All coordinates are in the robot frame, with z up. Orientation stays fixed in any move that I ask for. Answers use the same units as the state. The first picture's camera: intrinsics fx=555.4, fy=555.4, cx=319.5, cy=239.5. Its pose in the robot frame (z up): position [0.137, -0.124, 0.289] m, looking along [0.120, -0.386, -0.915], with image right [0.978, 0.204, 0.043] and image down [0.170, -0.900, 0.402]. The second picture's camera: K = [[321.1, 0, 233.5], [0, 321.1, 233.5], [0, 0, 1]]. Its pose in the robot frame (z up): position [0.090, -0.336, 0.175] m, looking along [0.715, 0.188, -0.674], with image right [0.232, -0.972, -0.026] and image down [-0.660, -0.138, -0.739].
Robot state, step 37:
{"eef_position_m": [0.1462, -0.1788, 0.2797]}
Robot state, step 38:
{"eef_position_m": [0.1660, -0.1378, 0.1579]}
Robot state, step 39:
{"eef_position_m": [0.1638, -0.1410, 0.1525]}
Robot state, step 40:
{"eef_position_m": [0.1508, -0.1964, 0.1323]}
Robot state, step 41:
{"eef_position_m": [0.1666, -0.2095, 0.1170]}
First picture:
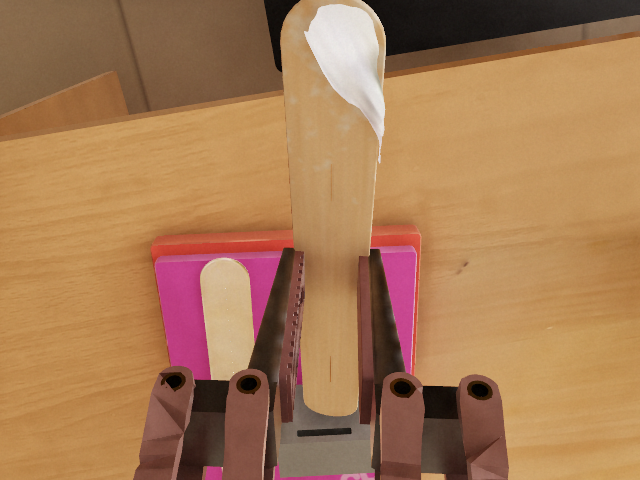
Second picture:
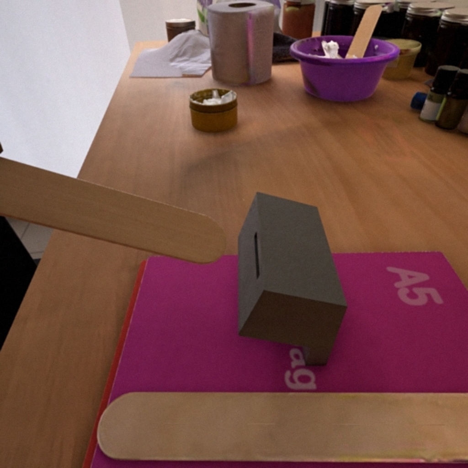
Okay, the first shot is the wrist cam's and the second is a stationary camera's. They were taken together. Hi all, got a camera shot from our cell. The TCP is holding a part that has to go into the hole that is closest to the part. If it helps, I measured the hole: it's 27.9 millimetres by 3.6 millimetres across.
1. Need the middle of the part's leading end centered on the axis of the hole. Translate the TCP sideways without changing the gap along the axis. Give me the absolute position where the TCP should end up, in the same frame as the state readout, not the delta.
[0.1637, -0.2107, 0.1185]
